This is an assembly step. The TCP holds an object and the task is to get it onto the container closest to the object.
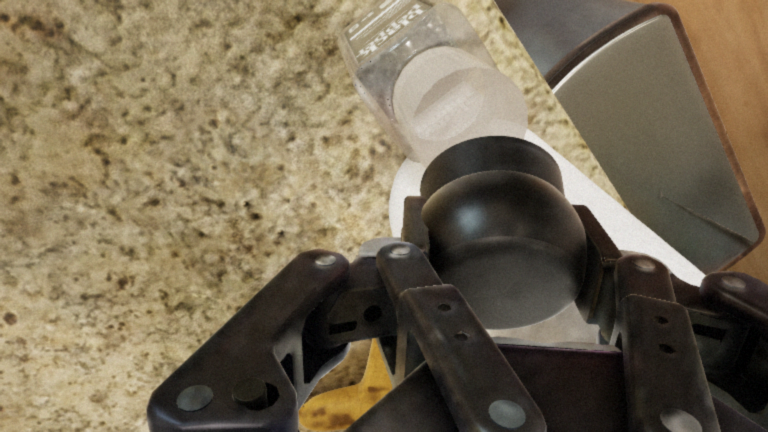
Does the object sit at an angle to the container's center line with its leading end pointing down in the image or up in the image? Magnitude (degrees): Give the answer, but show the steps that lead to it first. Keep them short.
Leading end at [489, 189]
30 mm back along its center line: [496, 258]
If it were straight, that would be at [522, 231]
The difference has a component of 31.2 px down in the image
At about 2.91 px/mm, that's 31.2 / 2.91 = 10.7 mm
Its back end leans asin(10.7 / 30) = 21° that way, so its leading end points up in the image
=> Up, 21 deg
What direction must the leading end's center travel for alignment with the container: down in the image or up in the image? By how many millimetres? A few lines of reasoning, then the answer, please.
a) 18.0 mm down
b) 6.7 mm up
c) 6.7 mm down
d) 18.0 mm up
Leading end at [489, 189], container at [470, 128]
Gap along the axis ≈ 12.3 mm
Pushed straight on, it lands at [478, 175]
Its miss has a component of 47.9 px down in the image
Scale that way ≈ 2.66 px/mm
Offset = 47.9 / 2.66 = 18.0 mm
=> d
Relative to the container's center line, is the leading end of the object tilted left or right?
Right
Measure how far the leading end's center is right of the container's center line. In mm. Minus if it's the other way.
4.6
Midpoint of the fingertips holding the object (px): [488, 222]
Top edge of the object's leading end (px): [499, 134]
